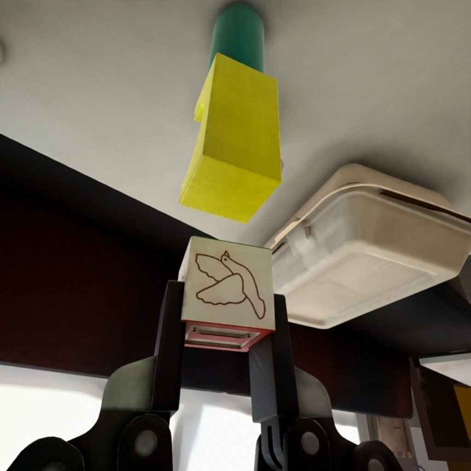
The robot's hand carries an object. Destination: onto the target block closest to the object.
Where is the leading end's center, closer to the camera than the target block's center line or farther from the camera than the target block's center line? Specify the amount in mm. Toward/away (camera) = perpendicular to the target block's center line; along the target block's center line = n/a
farther, 19.8 mm
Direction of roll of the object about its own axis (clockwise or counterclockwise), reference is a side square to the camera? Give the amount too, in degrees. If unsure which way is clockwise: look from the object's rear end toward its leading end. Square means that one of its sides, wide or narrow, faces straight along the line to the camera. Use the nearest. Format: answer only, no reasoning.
clockwise, 13 deg
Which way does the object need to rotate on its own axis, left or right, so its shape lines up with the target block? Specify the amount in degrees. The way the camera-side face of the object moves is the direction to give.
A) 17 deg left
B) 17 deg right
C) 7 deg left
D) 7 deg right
D
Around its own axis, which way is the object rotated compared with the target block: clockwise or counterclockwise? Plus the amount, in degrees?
counterclockwise, 7 deg
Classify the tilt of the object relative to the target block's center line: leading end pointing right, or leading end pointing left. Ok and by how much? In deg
left, 1 deg
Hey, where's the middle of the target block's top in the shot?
(227, 194)
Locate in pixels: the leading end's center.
(222, 261)
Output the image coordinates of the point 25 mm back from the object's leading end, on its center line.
(219, 324)
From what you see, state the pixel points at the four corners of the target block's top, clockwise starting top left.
(202, 154), (283, 182), (246, 224), (177, 205)
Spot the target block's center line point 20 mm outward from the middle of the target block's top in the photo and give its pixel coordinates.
(224, 241)
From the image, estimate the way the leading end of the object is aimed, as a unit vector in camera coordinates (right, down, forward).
[0.02, -0.84, 0.54]
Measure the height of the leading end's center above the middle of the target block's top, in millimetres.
17.3 mm
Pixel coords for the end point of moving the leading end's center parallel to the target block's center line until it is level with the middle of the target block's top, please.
(224, 224)
